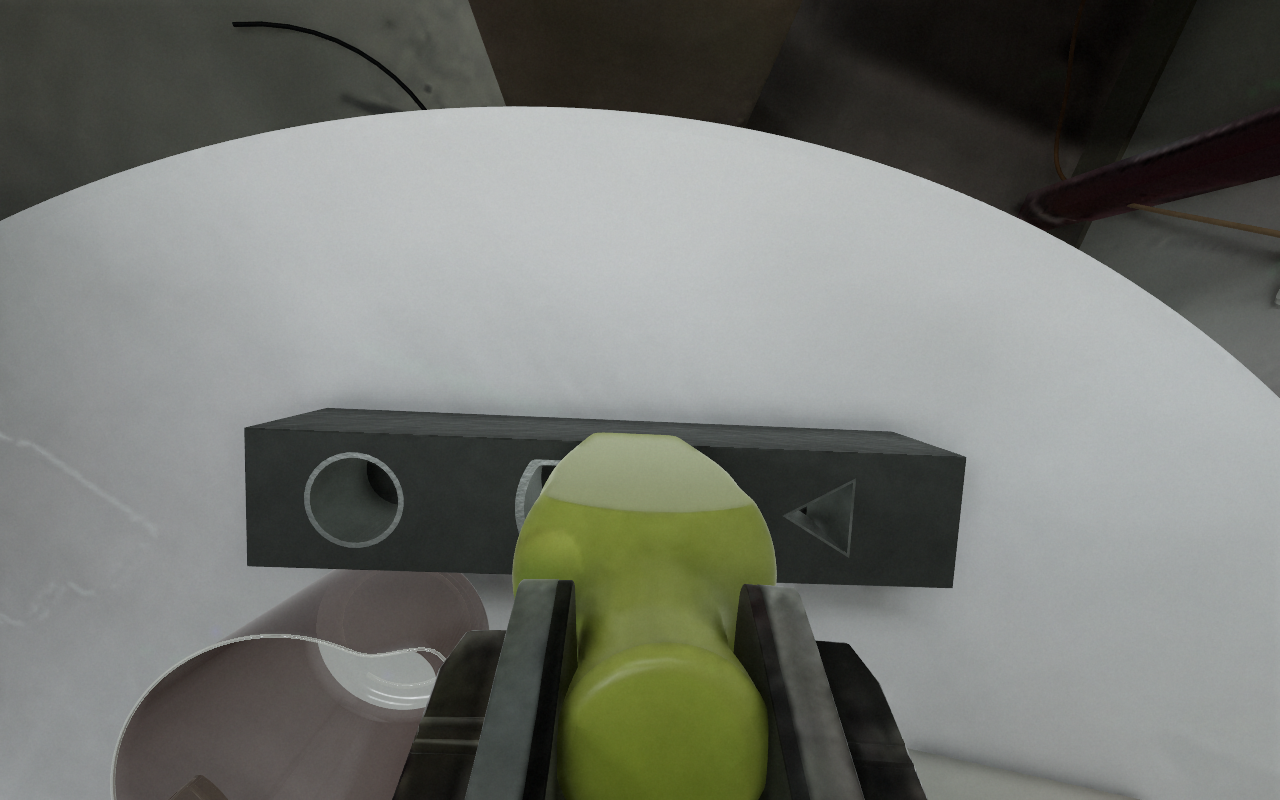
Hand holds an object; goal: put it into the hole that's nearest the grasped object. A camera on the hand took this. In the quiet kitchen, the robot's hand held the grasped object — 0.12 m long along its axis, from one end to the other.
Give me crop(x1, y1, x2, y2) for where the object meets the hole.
crop(460, 230, 1030, 800)
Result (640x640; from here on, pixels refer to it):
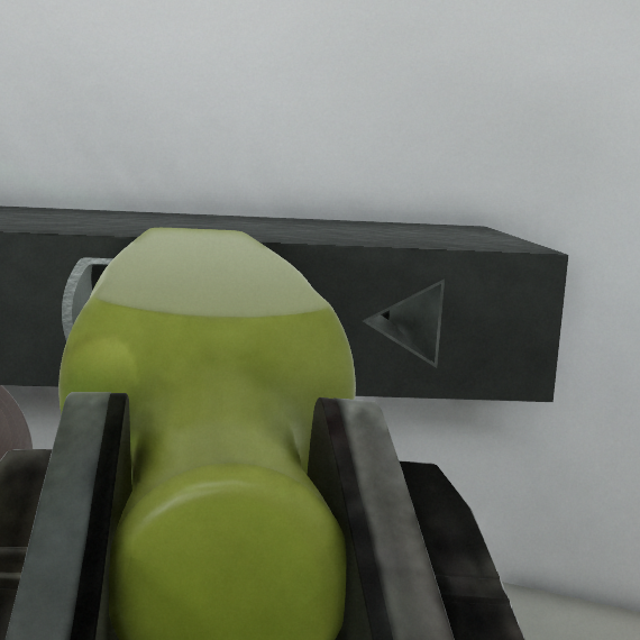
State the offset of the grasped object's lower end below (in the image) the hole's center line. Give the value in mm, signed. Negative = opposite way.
-12.2
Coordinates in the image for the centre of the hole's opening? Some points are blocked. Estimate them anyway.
x=152, y=313
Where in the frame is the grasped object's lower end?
x=195, y=270
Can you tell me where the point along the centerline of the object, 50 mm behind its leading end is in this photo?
x=202, y=330
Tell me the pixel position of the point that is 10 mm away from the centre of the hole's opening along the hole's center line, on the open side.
x=150, y=324
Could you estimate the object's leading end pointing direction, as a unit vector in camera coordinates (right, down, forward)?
[-0.04, -0.11, 0.99]
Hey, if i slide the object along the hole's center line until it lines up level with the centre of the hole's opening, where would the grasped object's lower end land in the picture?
x=194, y=268
